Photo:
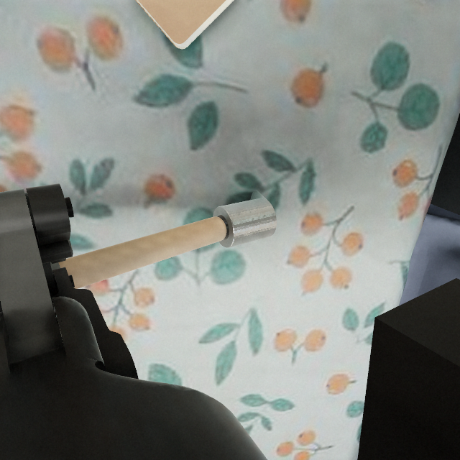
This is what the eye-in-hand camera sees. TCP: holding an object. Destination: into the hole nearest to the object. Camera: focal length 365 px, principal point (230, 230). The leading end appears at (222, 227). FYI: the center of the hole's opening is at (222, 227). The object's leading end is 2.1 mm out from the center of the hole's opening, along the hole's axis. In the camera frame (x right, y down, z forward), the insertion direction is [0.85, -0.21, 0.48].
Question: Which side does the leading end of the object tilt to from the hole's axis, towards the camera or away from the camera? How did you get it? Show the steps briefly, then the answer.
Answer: If it were straight, the object would be seen about 63° from end-on
It's seen about 56° from end-on
Its back end leans 63 - 56 = 7° towards the camera, so its leading end points away from the camera
Answer: Away
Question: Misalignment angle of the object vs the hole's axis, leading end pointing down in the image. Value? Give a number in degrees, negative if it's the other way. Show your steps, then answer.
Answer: Leading end at (222, 227)
50 mm back along its center line: (152, 248)
If it were straight, that would be at (148, 244)
The difference has a component of 4.9 px down in the image
At about 1.73 px/mm, that's 4.9 / 1.73 = 2.8 mm
Its back end leans asin(2.8 / 50) = 3° that way, so its leading end points up in the image
Answer: -3
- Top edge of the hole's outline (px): (219, 214)
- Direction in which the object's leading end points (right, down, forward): [0.78, -0.25, 0.57]
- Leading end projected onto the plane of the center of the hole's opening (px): (225, 226)
